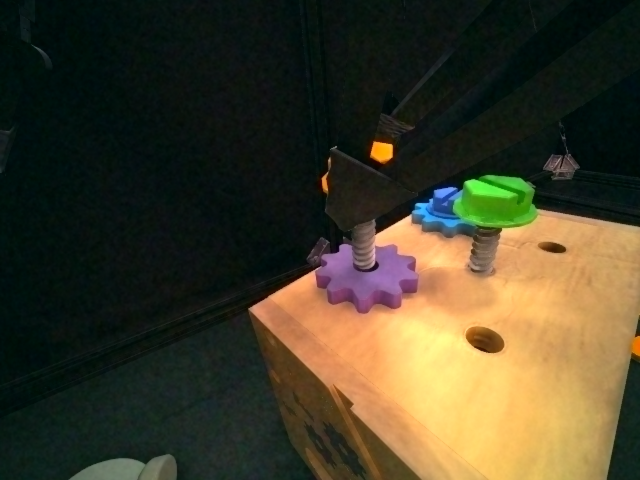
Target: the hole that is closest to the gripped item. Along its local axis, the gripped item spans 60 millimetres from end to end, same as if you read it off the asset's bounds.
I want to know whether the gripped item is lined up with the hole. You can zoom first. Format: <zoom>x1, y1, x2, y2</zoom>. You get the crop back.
<zoom>320, 180, 420, 280</zoom>
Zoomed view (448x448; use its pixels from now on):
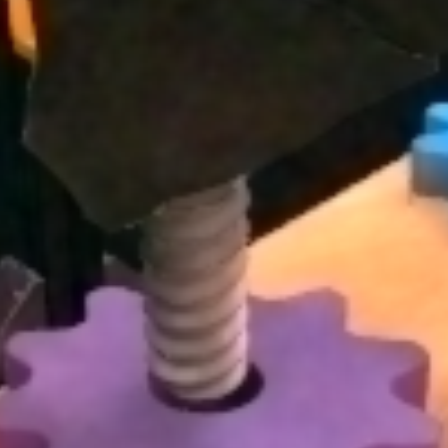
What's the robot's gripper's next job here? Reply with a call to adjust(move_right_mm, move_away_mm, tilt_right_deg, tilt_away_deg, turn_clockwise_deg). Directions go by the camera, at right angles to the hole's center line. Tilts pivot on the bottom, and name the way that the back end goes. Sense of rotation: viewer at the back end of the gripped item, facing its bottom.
adjust(0.5, 0.1, 0, 11, 0)
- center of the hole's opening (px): (205, 380)
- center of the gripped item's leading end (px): (201, 368)
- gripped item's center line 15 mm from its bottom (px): (199, 269)
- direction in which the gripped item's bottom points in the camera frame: [0.12, 0.77, 0.62]
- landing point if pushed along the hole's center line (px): (201, 381)
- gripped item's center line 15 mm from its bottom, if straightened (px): (198, 254)
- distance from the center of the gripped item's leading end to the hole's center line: 0 mm
